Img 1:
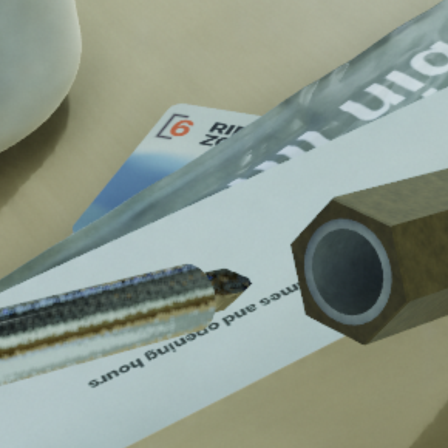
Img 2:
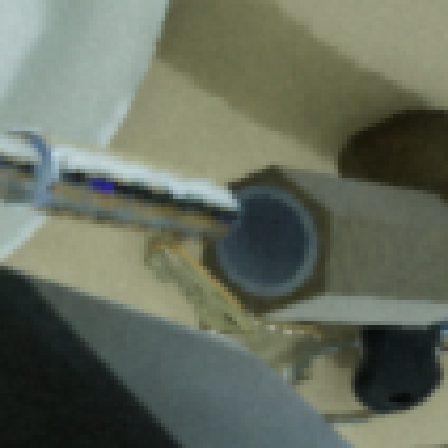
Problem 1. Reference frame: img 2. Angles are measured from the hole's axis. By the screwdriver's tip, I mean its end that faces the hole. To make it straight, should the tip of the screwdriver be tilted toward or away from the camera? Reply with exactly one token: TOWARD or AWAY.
TOWARD
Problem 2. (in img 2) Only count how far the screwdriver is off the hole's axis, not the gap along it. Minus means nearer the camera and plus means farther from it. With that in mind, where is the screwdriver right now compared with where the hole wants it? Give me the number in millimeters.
-4.4 mm
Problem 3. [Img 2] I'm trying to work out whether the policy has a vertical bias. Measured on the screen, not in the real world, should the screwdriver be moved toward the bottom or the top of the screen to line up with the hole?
Bottom
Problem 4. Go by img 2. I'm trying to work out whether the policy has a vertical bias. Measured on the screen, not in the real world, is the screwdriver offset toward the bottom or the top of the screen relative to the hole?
Top
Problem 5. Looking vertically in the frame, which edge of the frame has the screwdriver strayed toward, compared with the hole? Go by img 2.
The top edge
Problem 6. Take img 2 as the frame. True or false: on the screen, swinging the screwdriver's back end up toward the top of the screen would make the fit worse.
True
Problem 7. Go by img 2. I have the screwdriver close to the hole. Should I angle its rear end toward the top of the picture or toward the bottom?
Bottom
